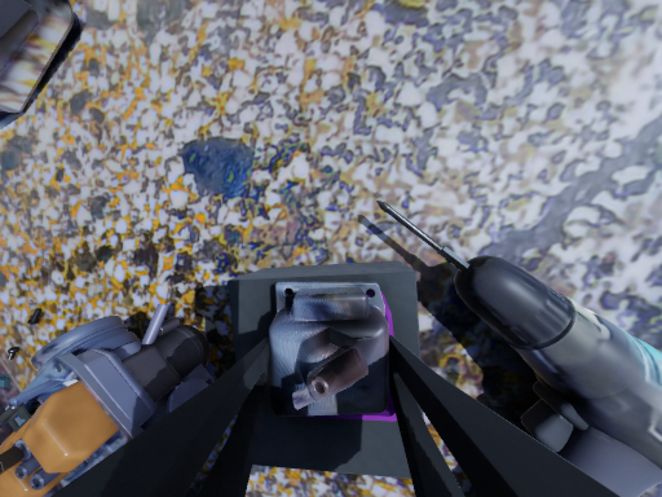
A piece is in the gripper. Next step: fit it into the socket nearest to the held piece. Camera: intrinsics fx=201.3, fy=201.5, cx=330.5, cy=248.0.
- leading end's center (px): (330, 342)
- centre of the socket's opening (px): (339, 356)
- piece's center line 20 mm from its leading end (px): (331, 365)
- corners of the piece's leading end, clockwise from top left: (276, 280), (386, 281), (383, 402), (276, 401)
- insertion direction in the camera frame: [0.14, -0.06, 0.99]
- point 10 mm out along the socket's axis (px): (337, 368)
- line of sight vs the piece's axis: 27.9°
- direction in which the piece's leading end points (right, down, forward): [-0.01, -0.05, 1.00]
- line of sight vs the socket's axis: 32.0°
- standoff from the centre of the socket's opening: 6 mm
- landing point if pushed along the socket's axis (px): (332, 337)
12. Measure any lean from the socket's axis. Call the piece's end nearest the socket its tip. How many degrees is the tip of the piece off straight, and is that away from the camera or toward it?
2.1°, away from the camera
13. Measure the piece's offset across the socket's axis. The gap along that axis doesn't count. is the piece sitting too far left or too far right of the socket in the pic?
too far left
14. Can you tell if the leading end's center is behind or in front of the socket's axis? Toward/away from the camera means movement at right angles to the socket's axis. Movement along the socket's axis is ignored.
in front
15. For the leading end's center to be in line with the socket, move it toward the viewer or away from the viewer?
away
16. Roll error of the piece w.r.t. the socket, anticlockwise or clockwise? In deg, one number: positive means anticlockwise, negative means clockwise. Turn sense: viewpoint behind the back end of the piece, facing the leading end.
-5.1
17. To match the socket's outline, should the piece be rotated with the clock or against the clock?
against
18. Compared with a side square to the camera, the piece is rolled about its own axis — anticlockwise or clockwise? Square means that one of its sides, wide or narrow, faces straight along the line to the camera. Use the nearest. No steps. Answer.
clockwise
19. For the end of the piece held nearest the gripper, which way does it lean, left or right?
right
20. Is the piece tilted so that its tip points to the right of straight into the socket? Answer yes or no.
no
